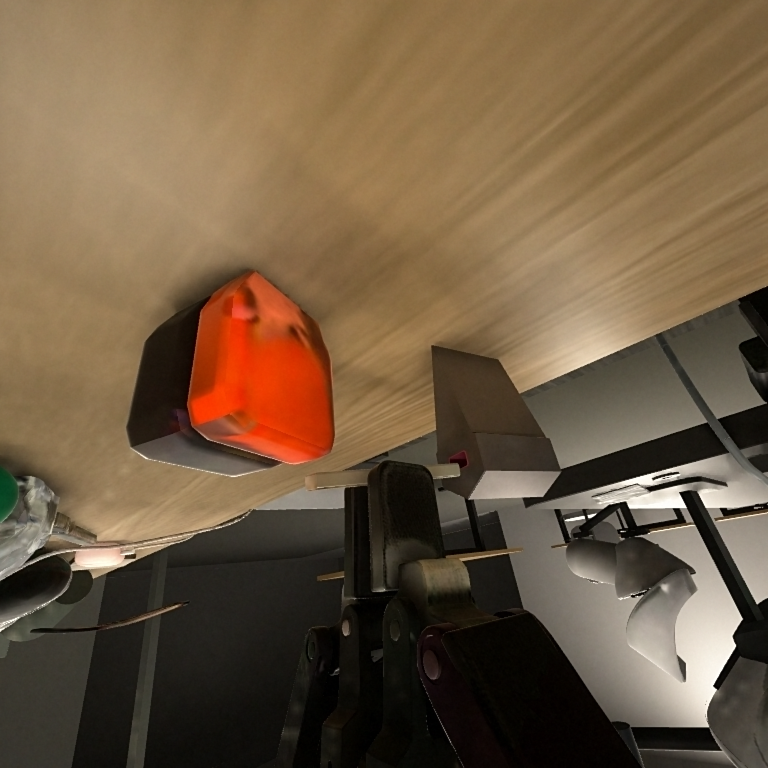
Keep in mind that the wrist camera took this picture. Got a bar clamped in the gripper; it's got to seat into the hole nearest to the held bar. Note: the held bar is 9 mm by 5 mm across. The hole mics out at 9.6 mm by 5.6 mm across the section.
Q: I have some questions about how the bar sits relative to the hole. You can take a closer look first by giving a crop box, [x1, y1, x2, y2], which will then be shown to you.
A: [410, 420, 510, 520]
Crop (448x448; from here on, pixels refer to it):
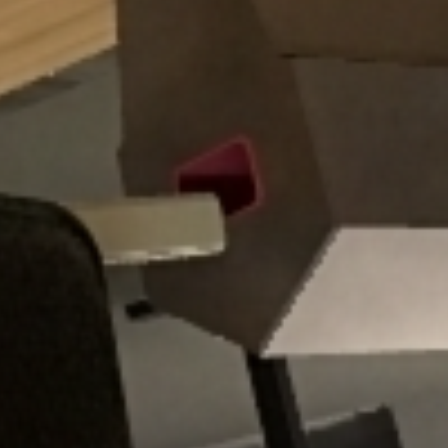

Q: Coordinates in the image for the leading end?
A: (188, 226)

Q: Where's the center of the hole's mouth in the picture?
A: (216, 186)

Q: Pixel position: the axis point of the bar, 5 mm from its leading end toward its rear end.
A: (146, 229)

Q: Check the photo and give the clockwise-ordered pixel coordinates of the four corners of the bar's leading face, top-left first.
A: (149, 203), (220, 191), (230, 250), (157, 259)

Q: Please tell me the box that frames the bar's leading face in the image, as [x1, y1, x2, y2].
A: [149, 191, 230, 259]

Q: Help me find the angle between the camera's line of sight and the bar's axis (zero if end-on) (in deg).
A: 46

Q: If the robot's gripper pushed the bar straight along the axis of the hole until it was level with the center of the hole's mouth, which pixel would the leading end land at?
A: (217, 226)

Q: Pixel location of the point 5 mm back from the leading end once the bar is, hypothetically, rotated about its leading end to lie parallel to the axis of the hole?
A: (143, 225)

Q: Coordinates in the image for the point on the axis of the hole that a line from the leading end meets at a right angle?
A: (187, 185)

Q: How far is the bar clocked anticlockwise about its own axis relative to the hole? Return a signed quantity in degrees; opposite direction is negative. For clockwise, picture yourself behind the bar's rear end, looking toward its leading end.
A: -11

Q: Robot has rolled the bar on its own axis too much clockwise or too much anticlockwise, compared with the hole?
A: clockwise

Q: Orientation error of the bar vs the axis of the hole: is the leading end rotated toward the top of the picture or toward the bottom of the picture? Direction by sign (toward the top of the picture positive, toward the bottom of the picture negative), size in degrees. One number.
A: 4

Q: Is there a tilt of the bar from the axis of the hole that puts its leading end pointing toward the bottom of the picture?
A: no

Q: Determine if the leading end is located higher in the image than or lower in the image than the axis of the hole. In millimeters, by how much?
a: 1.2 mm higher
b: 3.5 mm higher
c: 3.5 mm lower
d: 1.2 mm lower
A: c

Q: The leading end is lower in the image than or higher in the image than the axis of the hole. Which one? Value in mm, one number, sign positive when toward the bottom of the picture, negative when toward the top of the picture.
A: 3.5

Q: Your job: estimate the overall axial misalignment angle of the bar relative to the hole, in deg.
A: 5
